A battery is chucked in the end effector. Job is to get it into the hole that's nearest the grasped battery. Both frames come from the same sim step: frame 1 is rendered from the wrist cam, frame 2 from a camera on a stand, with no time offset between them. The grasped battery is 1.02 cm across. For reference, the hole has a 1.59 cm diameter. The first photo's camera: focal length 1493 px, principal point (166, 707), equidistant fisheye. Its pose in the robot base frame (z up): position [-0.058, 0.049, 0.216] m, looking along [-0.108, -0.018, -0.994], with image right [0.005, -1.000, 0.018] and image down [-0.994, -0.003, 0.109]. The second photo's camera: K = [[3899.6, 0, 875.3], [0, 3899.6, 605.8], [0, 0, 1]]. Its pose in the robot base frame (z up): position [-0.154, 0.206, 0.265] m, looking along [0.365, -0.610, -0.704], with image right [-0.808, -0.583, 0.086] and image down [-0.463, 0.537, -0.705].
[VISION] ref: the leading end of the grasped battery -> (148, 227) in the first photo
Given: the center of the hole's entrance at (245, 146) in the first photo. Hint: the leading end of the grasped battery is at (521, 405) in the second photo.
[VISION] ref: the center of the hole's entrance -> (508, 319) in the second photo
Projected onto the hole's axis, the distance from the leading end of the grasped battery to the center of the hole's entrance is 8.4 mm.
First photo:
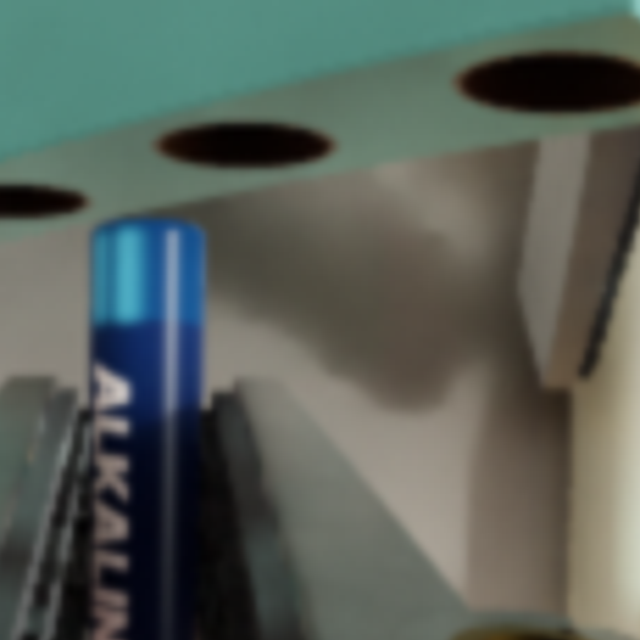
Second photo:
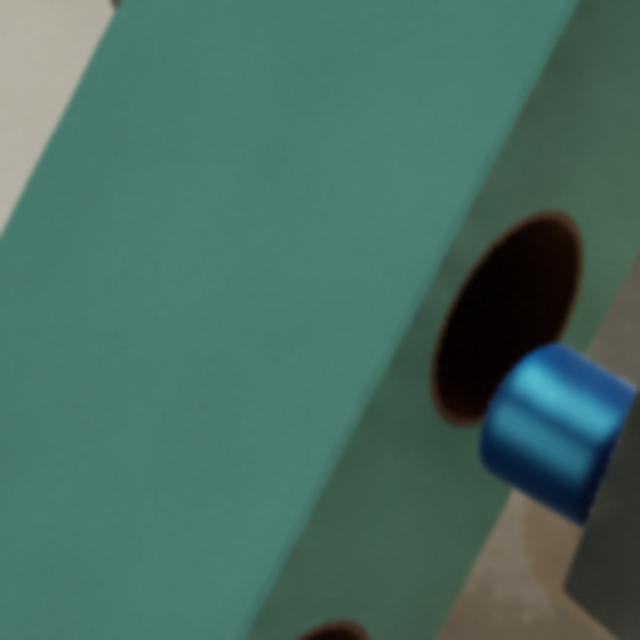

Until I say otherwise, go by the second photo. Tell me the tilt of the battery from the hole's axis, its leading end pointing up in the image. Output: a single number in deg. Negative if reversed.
1
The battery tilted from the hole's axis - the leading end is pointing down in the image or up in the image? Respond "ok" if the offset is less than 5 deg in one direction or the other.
ok
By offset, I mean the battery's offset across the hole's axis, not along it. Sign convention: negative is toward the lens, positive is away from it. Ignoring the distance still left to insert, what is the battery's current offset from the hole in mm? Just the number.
-8
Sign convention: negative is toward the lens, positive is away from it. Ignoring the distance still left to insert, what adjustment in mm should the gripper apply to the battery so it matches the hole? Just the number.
8
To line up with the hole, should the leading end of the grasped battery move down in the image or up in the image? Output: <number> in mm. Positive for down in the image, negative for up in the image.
-5
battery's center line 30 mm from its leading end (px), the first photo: (144, 561)
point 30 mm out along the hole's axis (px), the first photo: (244, 468)
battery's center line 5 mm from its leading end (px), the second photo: (577, 439)
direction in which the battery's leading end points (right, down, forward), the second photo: [-0.80, -0.48, 0.36]
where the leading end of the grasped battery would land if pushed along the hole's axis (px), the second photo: (427, 352)
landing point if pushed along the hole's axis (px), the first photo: (149, 137)
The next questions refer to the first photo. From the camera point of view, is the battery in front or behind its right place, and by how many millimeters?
In front, 3 mm
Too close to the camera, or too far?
Too close.
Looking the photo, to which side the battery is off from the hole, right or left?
Left
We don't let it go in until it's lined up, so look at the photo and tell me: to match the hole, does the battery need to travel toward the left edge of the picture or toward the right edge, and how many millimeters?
Toward the right edge, 9 mm
